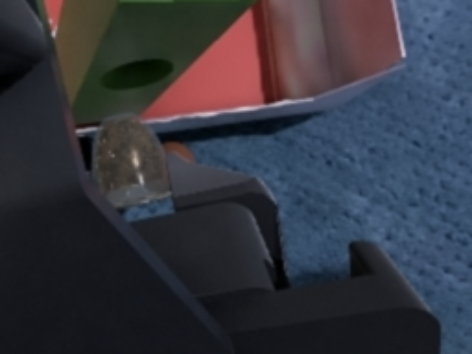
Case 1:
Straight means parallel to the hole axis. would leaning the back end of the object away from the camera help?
no
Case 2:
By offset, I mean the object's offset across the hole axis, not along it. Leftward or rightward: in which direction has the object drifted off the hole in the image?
Leftward
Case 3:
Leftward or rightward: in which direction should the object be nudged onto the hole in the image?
Rightward
